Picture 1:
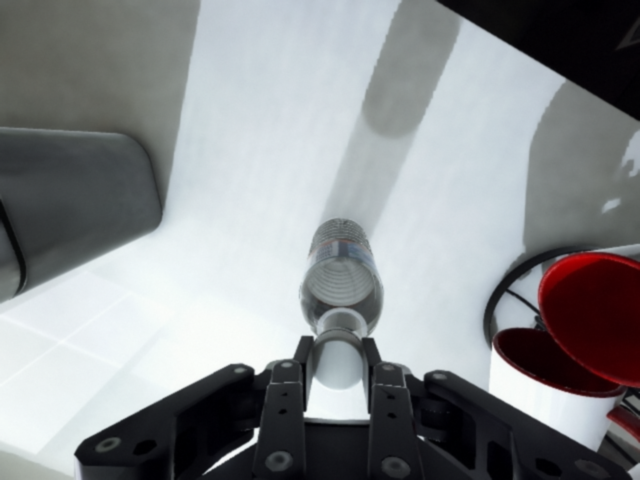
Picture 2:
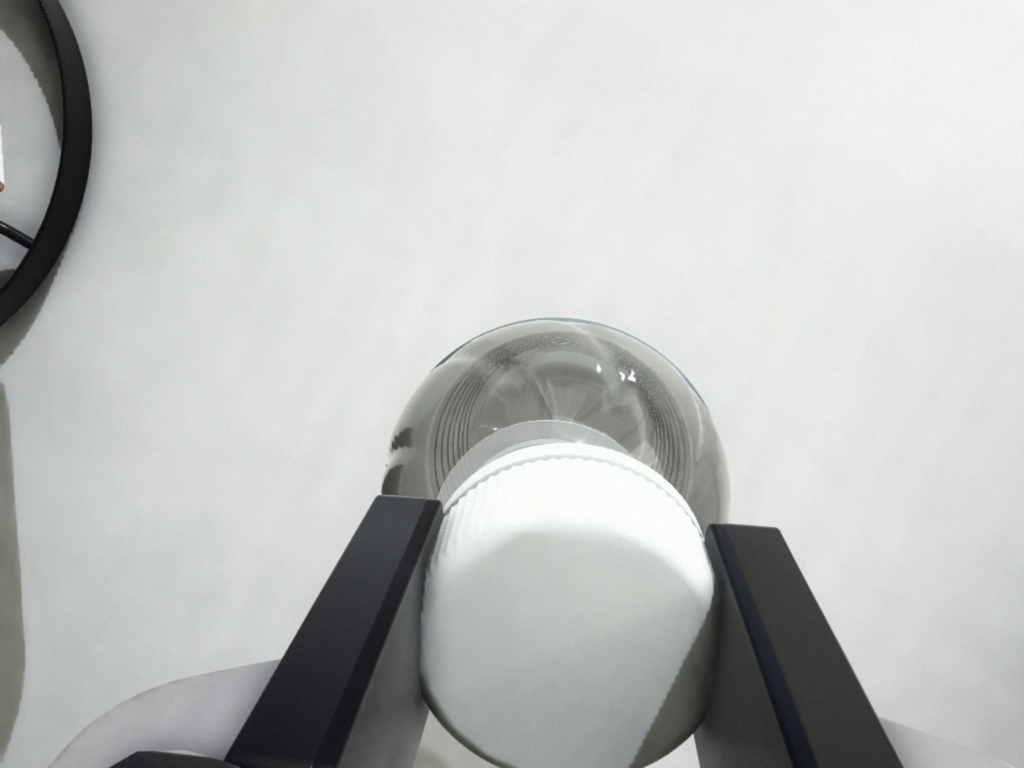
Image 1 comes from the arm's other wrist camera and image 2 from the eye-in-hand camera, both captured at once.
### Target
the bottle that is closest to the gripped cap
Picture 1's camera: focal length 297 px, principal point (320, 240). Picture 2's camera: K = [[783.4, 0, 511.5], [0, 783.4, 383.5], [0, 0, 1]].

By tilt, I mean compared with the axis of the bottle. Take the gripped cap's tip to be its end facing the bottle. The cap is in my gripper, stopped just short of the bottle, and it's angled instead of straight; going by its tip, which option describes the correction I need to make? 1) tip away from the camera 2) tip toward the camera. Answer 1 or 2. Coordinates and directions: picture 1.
2
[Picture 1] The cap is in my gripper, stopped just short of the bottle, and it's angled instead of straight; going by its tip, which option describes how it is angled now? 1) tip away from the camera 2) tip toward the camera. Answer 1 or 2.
1
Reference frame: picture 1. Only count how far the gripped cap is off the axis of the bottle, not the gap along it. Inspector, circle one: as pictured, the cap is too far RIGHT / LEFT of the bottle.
Left
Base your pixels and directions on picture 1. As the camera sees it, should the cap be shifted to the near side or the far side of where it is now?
the near side
